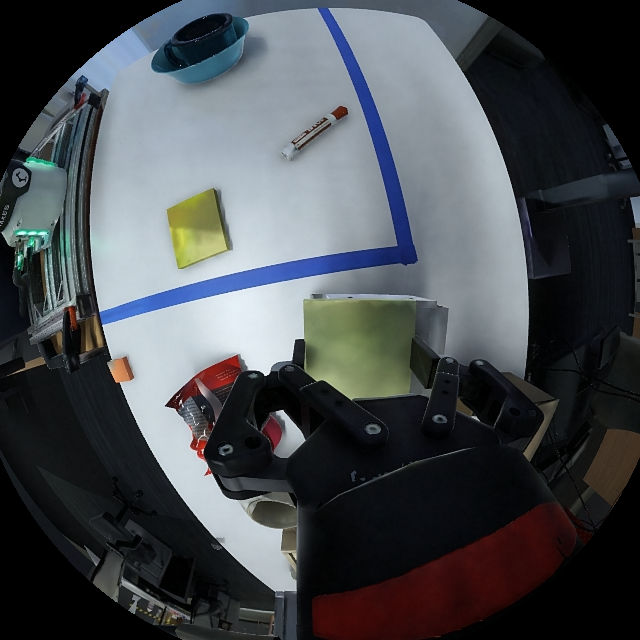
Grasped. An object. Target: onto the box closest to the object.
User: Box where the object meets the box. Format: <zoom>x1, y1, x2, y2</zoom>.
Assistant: <zoom>150, 130, 540, 520</zoom>
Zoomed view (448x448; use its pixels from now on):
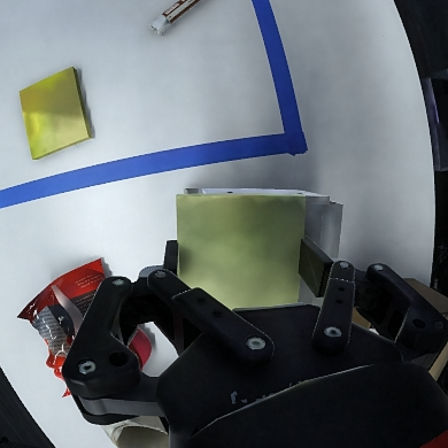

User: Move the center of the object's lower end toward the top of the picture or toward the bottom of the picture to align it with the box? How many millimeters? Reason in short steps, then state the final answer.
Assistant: Leading end at [240, 254], box at [267, 283]
Gap along the axis ≈ 4.5 mm
Pushed straight on, it lands at [238, 252]
Its miss has a component of 32.4 px toward the top of the picture
Scale that way ≈ 1.43 px/mm
Offset = 32.4 / 1.43 = 22.7 mm
Answer: 22.7 mm down

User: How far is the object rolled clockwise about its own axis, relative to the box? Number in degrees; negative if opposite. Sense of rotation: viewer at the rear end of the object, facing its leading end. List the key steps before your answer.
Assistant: Across its leading end, its midline runs from [178, 255] to [297, 252]
Matched to the box, that would run from [178, 254] to [297, 252]
So it's rolled about 1° anticlockwise
Answer: -1

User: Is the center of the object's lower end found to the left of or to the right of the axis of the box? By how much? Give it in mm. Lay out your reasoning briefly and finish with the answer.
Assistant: Leading end at [240, 254], box at [267, 283]
Gap along the axis ≈ 4.5 mm
Pushed straight on, it lands at [238, 252]
Its miss has a component of 30.4 px to the left
Scale that way ≈ 1.47 px/mm
Offset = 30.4 / 1.47 = 20.7 mm
Answer: 20.7 mm left

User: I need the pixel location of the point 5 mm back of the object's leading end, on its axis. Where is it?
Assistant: [241, 256]

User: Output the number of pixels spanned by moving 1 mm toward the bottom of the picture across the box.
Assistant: 1.4

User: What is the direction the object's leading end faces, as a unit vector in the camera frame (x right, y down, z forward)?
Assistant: [-0.03, -0.17, 0.98]

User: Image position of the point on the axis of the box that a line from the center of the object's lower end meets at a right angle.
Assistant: [269, 286]
